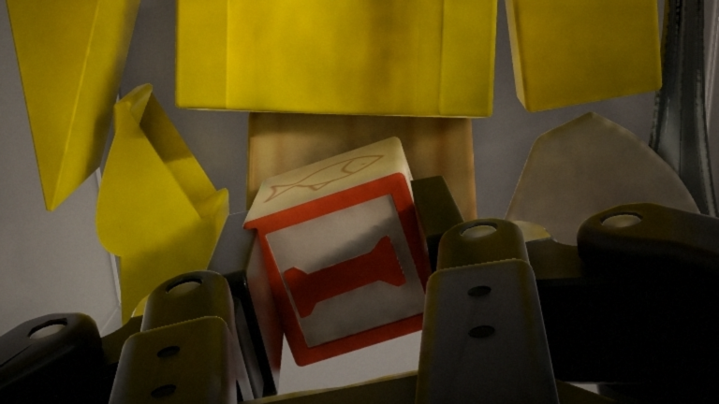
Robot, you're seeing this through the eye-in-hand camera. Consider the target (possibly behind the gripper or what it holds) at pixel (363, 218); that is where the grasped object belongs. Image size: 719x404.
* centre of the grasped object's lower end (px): (351, 221)
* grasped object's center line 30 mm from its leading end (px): (346, 271)
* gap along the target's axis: 13.8 mm
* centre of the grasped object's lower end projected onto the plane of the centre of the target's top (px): (353, 199)
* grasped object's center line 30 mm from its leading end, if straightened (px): (346, 284)
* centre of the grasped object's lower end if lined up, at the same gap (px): (362, 242)

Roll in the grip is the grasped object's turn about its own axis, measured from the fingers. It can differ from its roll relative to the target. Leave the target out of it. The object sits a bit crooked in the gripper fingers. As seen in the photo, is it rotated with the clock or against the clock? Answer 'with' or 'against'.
against

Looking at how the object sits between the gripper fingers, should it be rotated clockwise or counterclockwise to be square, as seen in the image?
Clockwise

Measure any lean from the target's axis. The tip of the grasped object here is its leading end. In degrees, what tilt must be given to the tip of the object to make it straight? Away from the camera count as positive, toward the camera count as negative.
-5°

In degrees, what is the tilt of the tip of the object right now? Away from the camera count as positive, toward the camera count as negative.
+5°

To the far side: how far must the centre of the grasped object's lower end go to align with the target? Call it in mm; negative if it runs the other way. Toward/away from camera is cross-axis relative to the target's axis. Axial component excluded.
4.5

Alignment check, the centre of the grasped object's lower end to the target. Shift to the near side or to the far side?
far side
